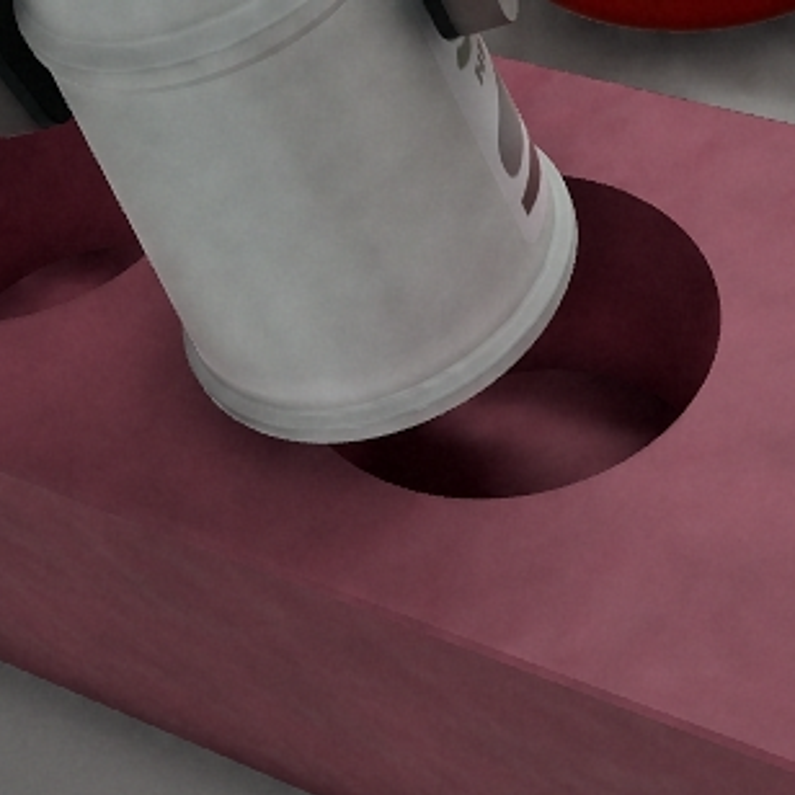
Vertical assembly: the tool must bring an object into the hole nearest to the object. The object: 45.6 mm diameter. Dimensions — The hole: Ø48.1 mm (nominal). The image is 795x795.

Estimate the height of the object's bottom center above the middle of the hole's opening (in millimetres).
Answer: 4.8
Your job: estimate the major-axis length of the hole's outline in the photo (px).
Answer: 436
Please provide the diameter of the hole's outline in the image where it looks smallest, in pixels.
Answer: 320
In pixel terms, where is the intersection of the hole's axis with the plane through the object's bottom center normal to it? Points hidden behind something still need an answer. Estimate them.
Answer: (495, 294)
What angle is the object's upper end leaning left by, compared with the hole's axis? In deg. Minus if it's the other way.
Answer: +10
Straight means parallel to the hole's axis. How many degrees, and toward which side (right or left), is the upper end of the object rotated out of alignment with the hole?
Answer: 10° to the left
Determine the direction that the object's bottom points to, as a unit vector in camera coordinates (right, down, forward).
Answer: [0.31, 0.58, 0.75]
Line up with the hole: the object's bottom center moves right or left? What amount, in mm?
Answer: 12.1 mm right
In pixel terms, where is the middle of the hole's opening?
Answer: (501, 324)
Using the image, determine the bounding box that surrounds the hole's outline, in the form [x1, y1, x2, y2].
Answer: [288, 173, 720, 498]
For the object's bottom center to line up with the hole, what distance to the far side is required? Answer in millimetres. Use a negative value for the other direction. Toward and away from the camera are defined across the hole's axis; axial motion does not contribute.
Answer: -6.1
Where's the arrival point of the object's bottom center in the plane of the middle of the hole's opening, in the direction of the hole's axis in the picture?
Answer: (387, 309)
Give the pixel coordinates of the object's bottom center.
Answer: (379, 279)
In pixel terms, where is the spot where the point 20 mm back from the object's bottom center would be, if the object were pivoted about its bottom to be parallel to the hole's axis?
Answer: (345, 144)
